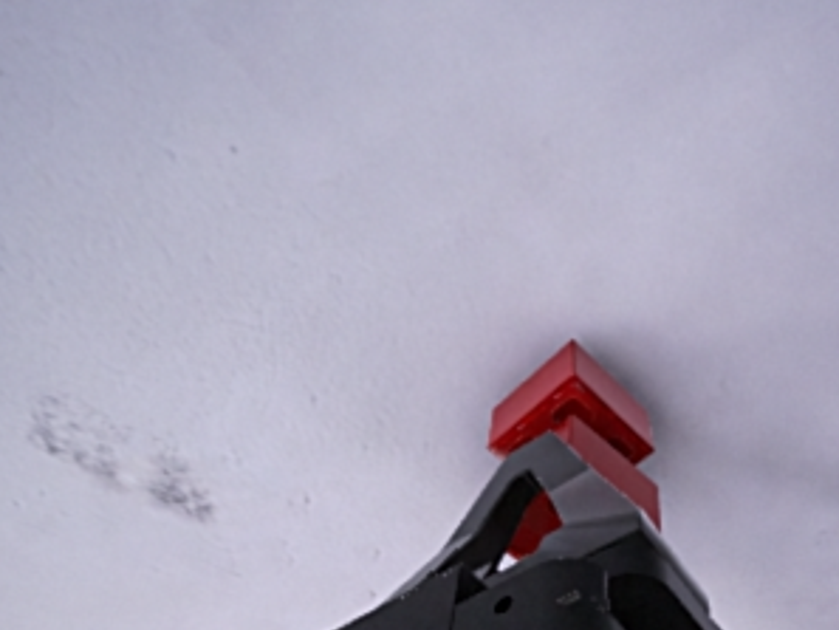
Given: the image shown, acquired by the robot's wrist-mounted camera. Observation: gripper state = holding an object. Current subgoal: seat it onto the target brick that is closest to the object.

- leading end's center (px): (573, 485)
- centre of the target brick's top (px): (571, 453)
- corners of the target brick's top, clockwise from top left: (492, 452), (574, 382), (650, 455), (569, 515)
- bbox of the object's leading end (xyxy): [489, 413, 660, 547]
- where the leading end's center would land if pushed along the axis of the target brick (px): (573, 475)
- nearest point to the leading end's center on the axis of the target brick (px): (571, 464)

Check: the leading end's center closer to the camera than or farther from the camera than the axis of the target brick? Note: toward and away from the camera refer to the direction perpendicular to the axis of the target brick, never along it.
farther

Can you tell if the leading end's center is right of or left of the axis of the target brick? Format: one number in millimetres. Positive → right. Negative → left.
0.4

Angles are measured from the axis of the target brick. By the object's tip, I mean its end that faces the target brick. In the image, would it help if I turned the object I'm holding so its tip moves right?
No

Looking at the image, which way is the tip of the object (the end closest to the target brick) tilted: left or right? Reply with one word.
right

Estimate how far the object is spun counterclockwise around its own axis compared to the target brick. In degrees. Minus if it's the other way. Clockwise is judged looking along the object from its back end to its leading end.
3

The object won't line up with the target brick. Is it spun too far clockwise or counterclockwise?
It's spun 3° too far counterclockwise.
